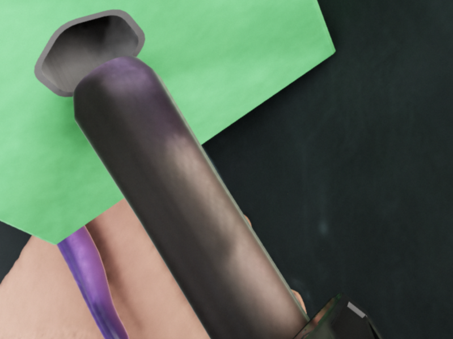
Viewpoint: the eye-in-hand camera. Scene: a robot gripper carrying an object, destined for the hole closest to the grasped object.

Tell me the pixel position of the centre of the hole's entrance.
(91, 55)
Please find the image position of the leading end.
(105, 77)
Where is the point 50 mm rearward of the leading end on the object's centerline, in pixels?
(238, 292)
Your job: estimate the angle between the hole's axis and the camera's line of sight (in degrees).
51°
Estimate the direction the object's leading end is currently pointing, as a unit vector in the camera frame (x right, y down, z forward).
[-0.50, -0.78, 0.38]
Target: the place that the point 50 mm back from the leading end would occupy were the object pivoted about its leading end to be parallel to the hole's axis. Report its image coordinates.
(224, 287)
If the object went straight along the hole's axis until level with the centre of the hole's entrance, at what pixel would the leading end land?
(96, 61)
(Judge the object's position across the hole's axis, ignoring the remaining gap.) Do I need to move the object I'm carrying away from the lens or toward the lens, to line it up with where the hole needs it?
I need to move it toward the lens.
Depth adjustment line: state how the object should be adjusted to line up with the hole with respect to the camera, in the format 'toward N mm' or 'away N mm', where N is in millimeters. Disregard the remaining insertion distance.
toward 2.4 mm
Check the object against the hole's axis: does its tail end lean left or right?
right
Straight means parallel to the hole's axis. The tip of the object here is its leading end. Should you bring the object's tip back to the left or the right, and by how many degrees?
The right, 2°
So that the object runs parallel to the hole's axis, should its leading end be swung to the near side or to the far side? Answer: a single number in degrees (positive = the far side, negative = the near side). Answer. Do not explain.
+9
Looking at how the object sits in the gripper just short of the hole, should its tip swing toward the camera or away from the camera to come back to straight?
Its tip should swing 9° away from the camera.
